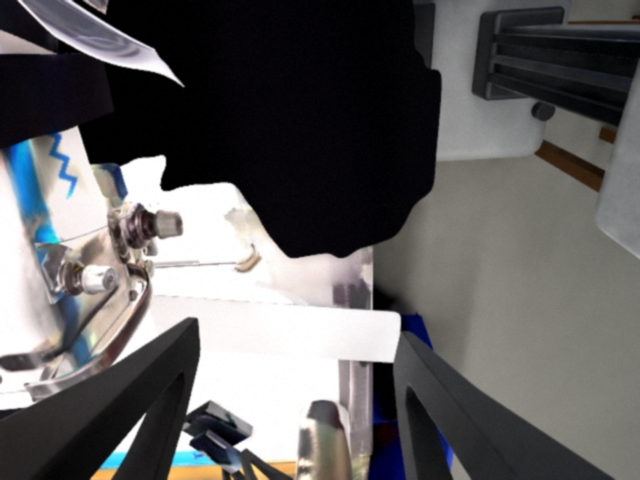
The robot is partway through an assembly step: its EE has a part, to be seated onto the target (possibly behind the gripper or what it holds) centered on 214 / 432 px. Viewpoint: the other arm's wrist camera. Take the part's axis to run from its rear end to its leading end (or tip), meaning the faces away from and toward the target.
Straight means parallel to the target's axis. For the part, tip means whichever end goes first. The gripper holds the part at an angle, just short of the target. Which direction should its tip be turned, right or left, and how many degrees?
Left, 5 degrees
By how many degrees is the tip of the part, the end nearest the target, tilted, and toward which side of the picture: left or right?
5° to the right
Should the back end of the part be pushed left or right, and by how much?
Right, 5°
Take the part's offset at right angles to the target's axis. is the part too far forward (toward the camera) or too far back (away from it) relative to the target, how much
too far back, 7 mm
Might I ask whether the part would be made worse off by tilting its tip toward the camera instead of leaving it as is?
No
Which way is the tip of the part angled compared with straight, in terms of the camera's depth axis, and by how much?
Away from the camera, 3°
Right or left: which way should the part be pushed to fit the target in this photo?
It should be pushed to the left.
